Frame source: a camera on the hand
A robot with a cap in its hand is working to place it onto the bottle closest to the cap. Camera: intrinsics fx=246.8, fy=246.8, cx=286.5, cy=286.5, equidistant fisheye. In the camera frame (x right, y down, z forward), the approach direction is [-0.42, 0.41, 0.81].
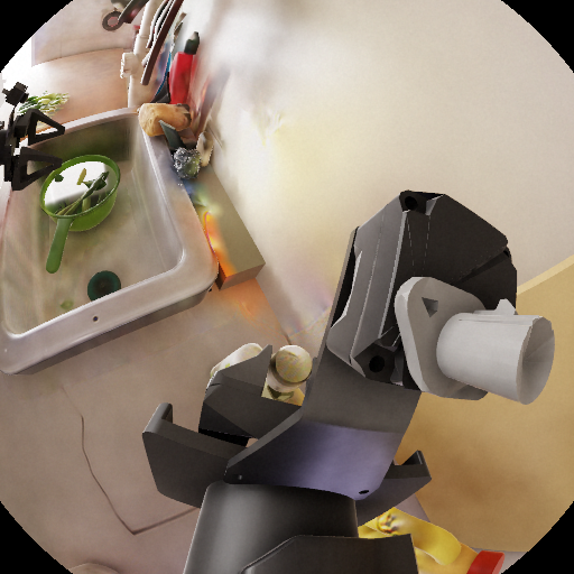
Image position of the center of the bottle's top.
(281, 386)
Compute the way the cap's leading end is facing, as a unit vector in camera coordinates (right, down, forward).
[-0.23, 0.50, 0.83]
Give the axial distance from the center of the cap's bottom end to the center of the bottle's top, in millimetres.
16
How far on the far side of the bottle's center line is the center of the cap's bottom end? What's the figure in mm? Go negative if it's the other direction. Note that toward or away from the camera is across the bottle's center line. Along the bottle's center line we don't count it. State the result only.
-3
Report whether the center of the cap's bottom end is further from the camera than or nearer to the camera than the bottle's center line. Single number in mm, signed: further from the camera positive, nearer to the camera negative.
-3
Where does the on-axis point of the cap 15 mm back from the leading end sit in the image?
(289, 367)
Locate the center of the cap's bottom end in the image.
(284, 372)
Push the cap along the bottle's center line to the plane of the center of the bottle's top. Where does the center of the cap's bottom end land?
(275, 374)
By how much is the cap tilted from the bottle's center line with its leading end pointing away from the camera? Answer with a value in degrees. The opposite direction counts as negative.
10
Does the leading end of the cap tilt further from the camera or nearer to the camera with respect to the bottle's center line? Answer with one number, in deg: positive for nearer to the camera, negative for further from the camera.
-10
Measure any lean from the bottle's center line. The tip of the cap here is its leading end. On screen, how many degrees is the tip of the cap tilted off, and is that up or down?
7°, down
